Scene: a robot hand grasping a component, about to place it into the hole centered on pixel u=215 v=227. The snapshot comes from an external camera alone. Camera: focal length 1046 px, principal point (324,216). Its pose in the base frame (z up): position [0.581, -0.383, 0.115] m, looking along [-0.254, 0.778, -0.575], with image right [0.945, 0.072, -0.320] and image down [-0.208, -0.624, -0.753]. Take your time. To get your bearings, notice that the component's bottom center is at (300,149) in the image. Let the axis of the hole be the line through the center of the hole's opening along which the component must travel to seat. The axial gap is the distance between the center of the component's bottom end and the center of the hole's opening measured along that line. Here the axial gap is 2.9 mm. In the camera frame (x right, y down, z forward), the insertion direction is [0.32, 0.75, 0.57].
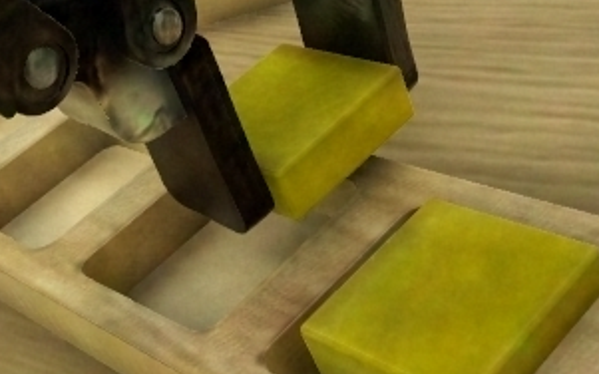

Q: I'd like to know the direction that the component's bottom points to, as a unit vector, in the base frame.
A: [0.00, 0.01, -1.00]
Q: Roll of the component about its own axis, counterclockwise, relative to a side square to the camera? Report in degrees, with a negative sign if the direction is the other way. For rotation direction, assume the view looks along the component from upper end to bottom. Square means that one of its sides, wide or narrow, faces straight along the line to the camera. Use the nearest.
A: 32
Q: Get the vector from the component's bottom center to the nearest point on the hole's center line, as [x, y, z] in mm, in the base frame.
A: [-15.5, -13.8, 0.0]
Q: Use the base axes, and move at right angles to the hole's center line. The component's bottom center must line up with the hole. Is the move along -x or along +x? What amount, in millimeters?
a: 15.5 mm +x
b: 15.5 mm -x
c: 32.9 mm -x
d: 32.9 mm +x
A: b
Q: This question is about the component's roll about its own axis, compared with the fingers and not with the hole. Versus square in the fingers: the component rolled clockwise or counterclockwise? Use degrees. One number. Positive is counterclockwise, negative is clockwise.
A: 0
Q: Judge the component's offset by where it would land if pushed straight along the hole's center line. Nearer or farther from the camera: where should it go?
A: nearer
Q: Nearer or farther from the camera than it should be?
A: farther
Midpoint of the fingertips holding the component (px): (298,147)
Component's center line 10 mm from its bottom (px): (280,104)
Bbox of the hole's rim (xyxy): [73, 141, 365, 337]
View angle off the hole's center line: 57°
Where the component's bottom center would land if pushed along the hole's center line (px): (305,162)
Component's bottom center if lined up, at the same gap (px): (209,215)
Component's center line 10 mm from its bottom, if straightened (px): (281,104)
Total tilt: 1°
